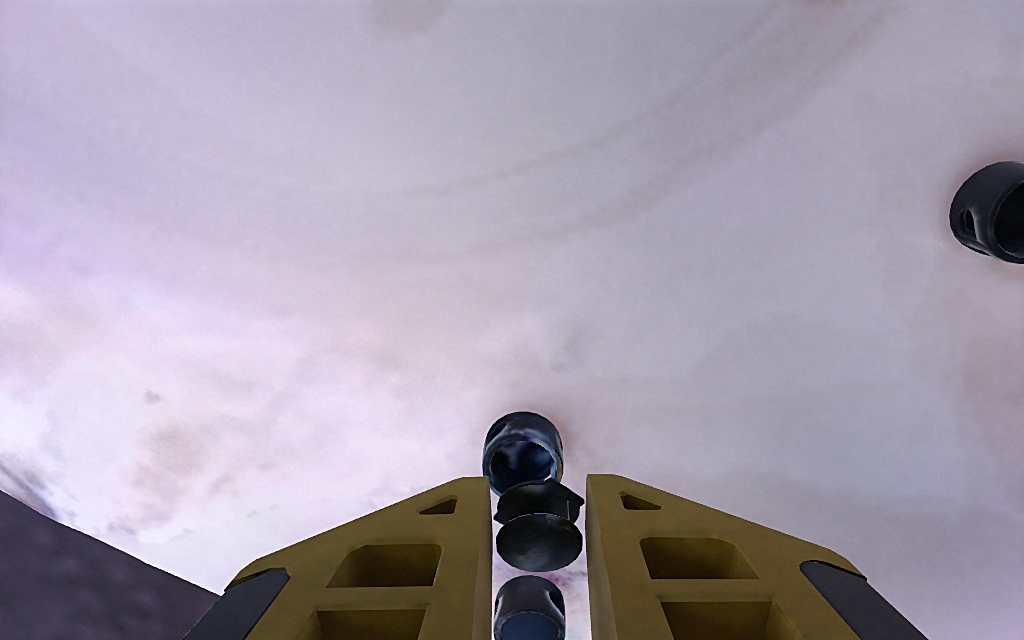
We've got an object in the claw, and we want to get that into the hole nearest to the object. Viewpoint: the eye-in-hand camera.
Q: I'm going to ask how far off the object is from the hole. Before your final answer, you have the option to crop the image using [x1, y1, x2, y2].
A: [440, 260, 740, 560]
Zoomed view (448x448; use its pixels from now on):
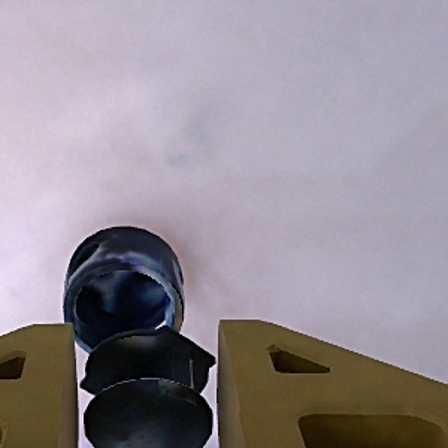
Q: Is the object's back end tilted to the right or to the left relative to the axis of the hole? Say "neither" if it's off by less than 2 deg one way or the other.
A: neither
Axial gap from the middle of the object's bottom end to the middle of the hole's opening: 21.9 mm
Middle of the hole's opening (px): (123, 315)
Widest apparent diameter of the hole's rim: 100 px
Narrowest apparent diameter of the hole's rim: 85 px
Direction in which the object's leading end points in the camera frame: [0.01, -0.59, 0.81]
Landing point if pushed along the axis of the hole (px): (145, 260)
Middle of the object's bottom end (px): (146, 367)
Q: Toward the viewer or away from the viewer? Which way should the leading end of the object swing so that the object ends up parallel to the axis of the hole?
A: Away
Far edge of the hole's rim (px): (123, 357)
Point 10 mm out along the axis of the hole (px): (122, 362)
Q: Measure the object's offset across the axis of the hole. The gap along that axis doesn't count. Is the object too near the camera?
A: Yes
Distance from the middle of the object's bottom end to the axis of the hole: 8.9 mm
